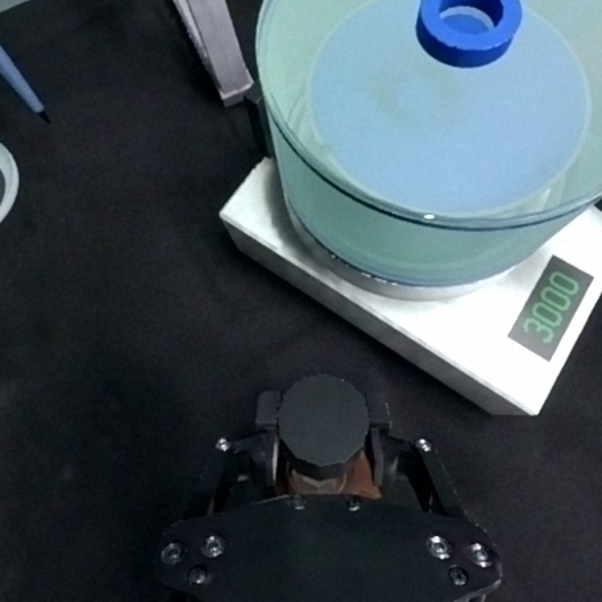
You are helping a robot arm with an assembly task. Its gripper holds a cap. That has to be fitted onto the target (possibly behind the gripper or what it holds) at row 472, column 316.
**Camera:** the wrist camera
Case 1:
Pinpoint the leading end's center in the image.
[321, 436]
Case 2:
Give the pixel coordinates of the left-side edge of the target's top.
[287, 472]
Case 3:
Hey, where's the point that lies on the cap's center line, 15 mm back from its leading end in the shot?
[322, 423]
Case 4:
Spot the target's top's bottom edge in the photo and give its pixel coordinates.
[316, 504]
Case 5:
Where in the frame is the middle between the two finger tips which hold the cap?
[321, 414]
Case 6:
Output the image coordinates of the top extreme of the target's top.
[315, 441]
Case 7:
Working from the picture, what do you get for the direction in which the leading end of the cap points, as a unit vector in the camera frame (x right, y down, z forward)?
[0.00, 0.61, 0.79]
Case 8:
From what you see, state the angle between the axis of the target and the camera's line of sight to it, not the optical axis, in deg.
7
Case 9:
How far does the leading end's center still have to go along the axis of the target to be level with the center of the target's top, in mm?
Unclear from nearly end-on: roughly 0 to 17 mm. A side view would settle it.
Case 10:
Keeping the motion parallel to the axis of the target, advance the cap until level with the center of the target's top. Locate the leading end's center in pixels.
[322, 435]
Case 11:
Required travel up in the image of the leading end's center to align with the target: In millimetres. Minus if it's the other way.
-15.1
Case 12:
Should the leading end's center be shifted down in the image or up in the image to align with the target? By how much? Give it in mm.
15.1 mm down
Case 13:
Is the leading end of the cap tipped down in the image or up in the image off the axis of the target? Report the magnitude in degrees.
20 deg down
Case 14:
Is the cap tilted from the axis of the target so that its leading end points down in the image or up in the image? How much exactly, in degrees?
20 deg down
